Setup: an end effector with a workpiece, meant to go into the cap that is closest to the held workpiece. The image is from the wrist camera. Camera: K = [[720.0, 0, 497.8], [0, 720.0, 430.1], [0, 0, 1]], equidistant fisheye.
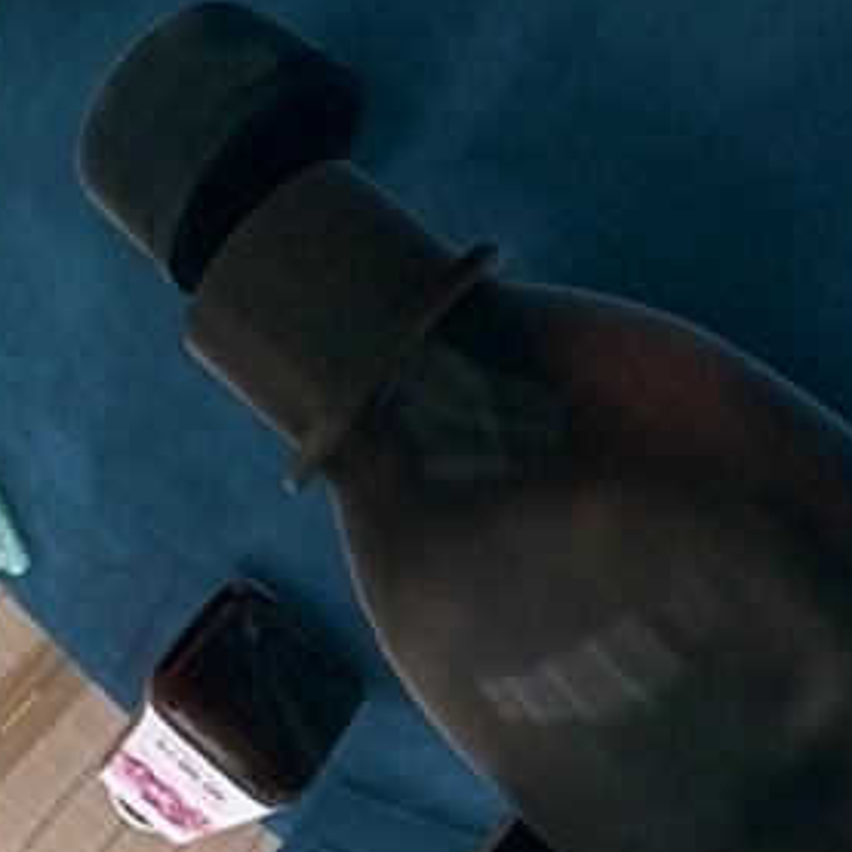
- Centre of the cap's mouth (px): (275, 186)
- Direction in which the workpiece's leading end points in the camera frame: [-0.75, -0.66, -0.05]
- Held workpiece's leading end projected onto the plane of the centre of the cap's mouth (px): (224, 218)
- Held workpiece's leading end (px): (272, 258)
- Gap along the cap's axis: 7.3 mm
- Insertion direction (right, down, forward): [-0.77, -0.64, -0.04]

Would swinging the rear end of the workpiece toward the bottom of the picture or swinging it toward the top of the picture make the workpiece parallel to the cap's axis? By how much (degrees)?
1° up

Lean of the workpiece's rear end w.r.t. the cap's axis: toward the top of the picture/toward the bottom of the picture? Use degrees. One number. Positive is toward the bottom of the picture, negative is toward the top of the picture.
+1

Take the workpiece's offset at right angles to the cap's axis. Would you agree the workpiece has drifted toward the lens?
Yes

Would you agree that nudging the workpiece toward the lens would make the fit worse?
Yes
